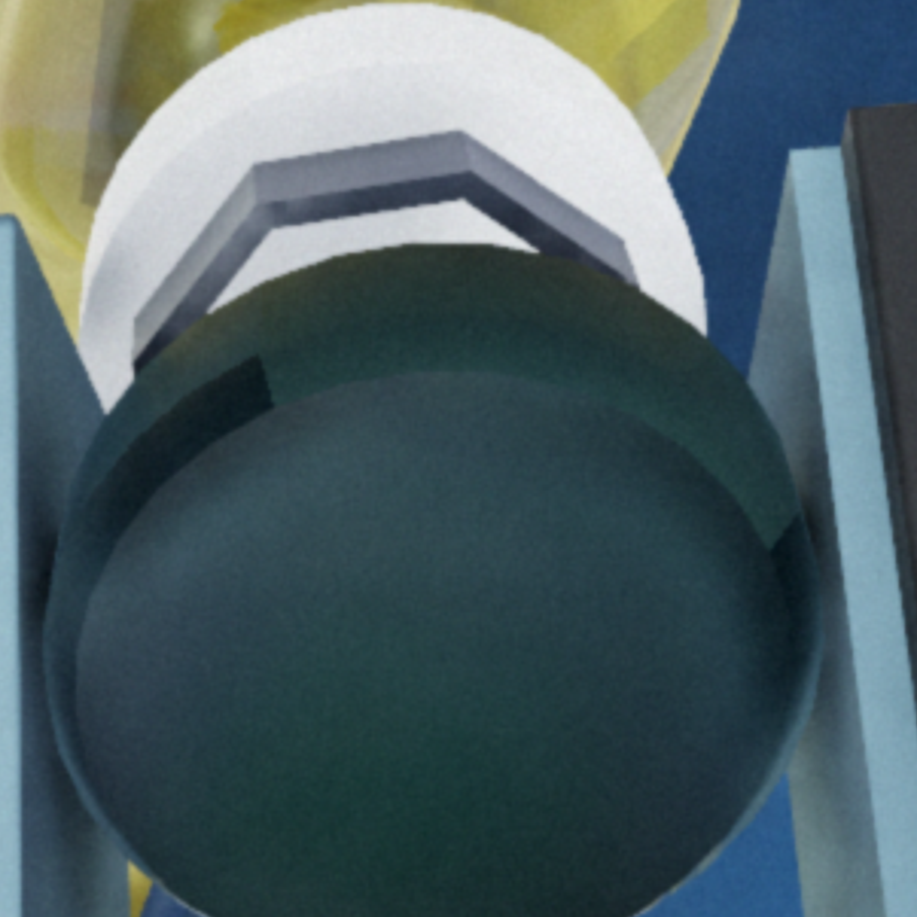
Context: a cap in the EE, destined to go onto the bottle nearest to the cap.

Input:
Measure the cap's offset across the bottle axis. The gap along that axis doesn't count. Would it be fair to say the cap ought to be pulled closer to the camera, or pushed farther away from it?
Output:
pushed
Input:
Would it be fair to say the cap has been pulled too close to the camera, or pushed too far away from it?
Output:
pulled
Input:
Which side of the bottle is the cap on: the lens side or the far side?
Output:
the lens side
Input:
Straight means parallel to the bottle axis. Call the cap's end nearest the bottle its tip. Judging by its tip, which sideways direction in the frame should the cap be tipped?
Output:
Left
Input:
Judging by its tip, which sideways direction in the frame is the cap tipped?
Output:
Right
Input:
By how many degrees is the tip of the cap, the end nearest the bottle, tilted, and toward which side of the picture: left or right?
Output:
3° to the right
